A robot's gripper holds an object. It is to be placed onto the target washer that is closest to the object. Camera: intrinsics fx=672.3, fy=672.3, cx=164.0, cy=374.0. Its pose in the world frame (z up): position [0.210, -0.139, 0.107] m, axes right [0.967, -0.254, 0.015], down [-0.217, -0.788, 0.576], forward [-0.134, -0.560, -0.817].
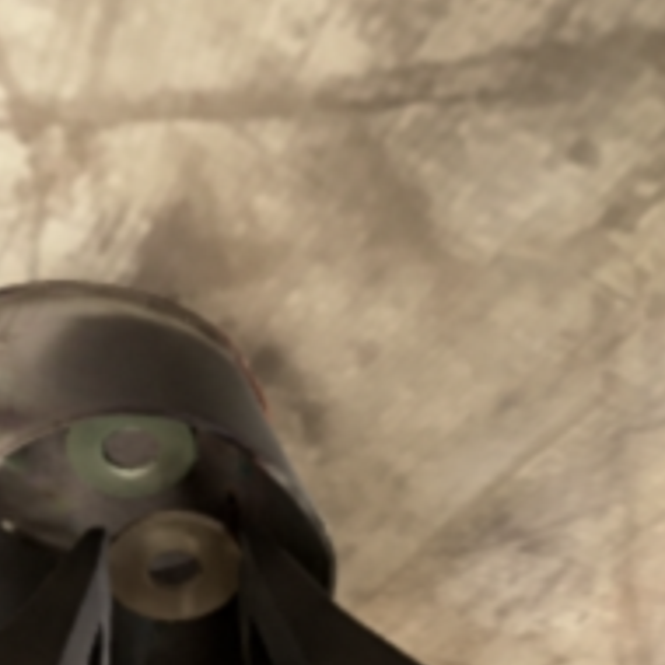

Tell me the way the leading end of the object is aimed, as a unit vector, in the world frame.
[-0.03, -0.10, -0.99]
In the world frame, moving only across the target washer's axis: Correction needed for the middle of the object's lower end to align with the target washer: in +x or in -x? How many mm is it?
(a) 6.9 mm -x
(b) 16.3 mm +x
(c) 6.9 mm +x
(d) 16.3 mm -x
a
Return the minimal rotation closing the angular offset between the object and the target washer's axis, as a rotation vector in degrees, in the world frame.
[6, -2, 0]
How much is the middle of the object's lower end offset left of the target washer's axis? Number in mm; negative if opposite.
-7.7
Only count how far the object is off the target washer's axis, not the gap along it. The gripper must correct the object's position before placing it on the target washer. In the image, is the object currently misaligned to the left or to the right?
To the right
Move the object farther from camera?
No
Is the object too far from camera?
Yes
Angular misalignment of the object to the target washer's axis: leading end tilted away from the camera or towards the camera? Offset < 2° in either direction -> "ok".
away
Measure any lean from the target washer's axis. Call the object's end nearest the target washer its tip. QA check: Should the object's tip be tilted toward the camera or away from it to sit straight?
The tip should be tilted 6° toward the camera.
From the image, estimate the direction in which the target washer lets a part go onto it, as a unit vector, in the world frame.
[0.00, 0.00, -1.00]
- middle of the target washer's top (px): [131, 450]
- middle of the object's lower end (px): [173, 563]
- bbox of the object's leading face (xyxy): [104, 509, 242, 611]
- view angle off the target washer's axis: 42°
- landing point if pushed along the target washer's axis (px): [170, 458]
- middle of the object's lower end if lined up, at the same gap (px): [128, 555]
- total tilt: 6°
